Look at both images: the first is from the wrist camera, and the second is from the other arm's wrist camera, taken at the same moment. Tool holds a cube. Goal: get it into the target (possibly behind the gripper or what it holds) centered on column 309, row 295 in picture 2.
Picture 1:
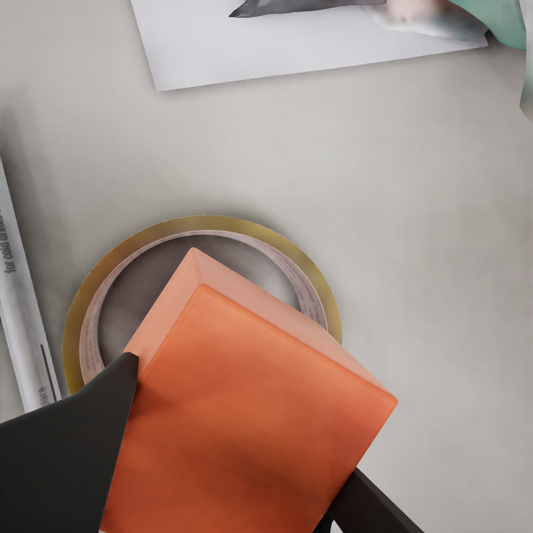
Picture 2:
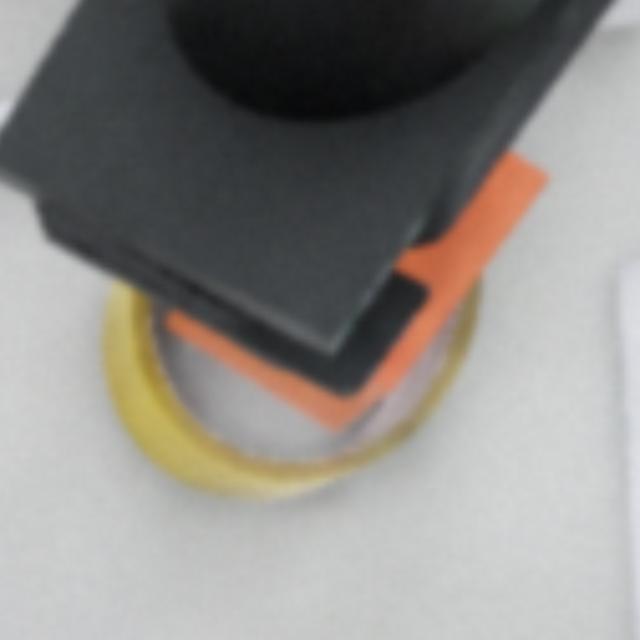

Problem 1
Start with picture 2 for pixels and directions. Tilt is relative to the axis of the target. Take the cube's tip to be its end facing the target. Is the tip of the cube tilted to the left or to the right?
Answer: The tip is tilted to the right.
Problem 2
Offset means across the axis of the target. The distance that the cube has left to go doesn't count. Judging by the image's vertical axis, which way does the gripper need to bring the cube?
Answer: Up
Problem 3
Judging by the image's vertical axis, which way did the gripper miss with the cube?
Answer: Down
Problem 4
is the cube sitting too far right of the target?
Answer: no
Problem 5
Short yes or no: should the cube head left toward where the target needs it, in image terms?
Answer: No
